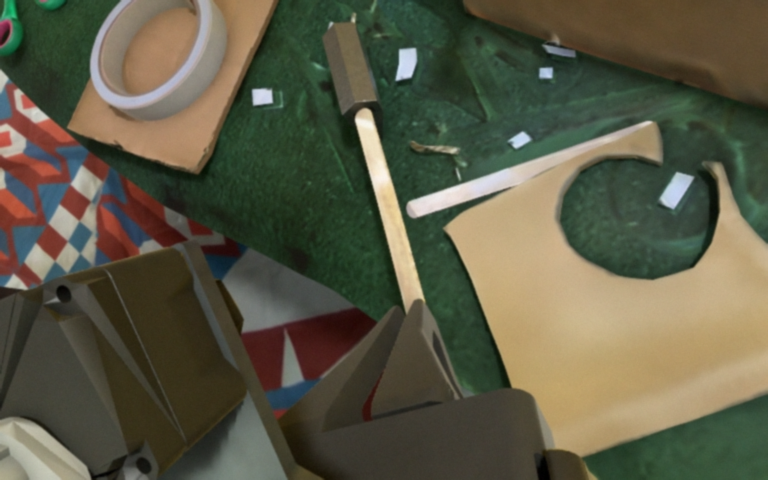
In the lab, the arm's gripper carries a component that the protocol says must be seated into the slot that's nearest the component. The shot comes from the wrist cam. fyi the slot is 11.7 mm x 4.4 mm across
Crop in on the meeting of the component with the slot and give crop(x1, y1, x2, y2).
crop(320, 50, 420, 150)
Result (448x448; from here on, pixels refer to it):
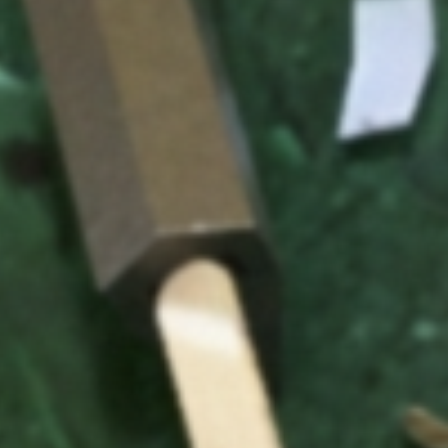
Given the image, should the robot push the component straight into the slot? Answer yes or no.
No. Turn the component 19° clockwise, as seen from its tail end. Shift the component 5.7 mm farther from the camera. Then guide it straight in.
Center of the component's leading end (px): [186, 272]
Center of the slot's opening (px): [193, 283]
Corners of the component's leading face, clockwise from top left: [155, 286], [207, 250], [218, 257], [167, 293]
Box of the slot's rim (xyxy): [138, 253, 247, 312]
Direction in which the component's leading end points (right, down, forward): [-0.24, -0.91, 0.33]
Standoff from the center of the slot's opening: 2.2 mm
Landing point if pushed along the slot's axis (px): [182, 255]
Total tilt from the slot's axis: 1°
